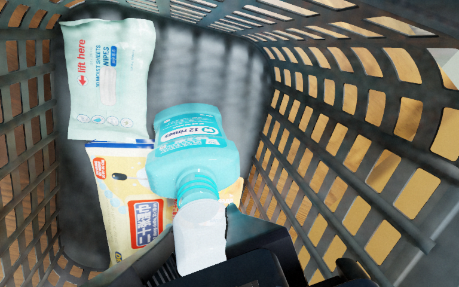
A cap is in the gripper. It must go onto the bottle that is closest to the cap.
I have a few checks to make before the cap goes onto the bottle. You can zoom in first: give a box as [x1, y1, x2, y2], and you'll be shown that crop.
[130, 130, 280, 280]
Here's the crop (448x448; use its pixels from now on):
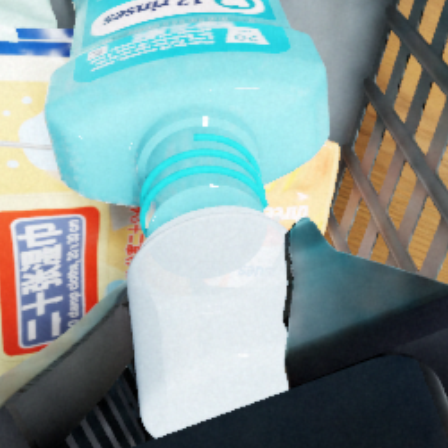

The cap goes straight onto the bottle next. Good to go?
Not yet. Swing the cap's back end 2° left and 13° closer to the camera, pivoting on its leading end. Move the cap 2.8 mm farther from the camera. Then slide it straight on.

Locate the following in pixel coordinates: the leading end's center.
(211, 253)

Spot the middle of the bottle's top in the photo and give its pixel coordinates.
(208, 236)

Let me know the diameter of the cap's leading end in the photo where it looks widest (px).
148

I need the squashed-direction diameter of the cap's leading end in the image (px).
86

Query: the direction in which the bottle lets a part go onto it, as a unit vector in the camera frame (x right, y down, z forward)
[-0.19, -0.44, 0.88]

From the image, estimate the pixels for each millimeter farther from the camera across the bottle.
3.5

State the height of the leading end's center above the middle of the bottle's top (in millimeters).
8.4

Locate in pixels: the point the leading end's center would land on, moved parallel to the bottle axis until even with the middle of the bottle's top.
(207, 226)
